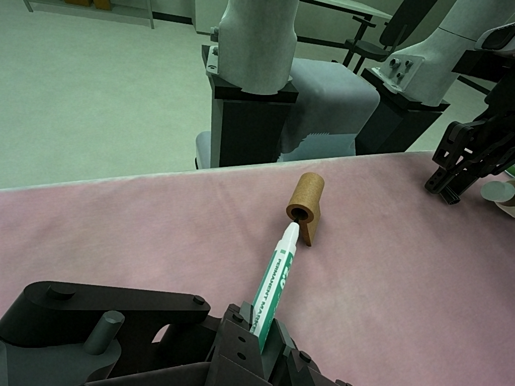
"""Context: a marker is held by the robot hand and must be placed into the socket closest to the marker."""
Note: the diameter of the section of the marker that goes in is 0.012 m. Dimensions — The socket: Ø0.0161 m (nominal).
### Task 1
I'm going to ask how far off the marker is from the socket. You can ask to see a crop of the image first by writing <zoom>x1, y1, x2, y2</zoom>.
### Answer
<zoom>240, 180, 340, 280</zoom>
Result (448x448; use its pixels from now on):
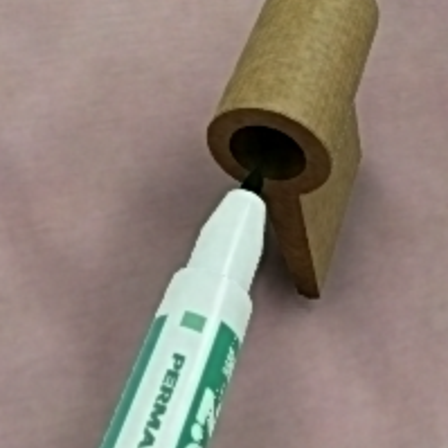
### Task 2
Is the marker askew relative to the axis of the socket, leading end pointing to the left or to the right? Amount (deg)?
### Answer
left, 1°
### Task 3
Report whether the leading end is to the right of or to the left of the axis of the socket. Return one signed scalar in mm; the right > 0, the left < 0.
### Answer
-0.4
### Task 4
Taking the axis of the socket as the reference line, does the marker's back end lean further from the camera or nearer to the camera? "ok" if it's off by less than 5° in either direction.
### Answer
ok
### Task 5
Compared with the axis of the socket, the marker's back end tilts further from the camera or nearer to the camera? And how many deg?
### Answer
nearer, 1°
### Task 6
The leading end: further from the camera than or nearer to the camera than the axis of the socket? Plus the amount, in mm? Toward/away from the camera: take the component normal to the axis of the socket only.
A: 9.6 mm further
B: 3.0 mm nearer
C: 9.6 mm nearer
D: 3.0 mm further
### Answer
D
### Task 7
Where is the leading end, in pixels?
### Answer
(258, 169)
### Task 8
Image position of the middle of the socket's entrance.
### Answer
(266, 153)
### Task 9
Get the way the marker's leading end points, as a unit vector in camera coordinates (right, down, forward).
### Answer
[0.41, -0.65, 0.65]
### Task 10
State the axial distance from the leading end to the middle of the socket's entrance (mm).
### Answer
2.4 mm
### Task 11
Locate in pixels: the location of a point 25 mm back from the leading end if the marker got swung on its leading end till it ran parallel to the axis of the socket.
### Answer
(220, 267)
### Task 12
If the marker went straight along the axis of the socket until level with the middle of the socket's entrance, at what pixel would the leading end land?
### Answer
(261, 161)
